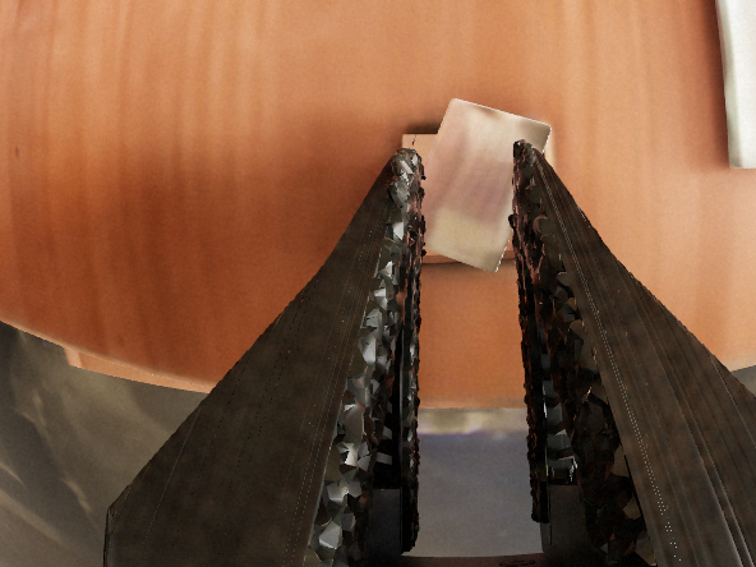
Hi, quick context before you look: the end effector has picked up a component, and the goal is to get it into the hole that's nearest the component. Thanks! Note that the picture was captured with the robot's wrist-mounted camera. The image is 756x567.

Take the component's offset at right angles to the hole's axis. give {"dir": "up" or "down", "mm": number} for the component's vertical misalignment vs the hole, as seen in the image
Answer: {"dir": "up", "mm": 4}
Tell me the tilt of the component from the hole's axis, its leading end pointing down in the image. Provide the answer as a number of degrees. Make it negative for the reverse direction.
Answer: -7
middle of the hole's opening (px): [472, 197]
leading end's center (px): [472, 179]
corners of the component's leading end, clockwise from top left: [449, 89], [547, 124], [493, 263], [399, 231]
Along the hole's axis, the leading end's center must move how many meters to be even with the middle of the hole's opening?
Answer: Unclear when looking along the axis: roughly 0.000 to 0.011 m. A side view would help.
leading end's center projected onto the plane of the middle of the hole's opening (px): [471, 177]
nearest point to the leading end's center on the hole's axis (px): [473, 200]
